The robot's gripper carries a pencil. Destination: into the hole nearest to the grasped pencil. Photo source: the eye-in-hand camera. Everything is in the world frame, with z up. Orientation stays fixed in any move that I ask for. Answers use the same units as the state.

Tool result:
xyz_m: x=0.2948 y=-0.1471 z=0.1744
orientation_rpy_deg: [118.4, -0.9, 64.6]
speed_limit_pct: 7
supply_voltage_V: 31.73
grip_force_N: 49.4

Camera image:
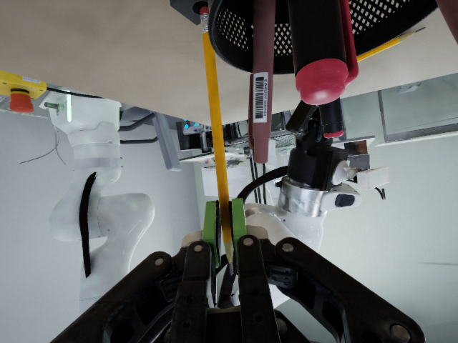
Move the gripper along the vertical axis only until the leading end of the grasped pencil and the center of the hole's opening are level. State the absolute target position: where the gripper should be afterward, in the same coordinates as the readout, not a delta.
x=0.2948 y=-0.1471 z=0.1729
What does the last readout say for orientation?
[118.4, -0.9, 64.6]
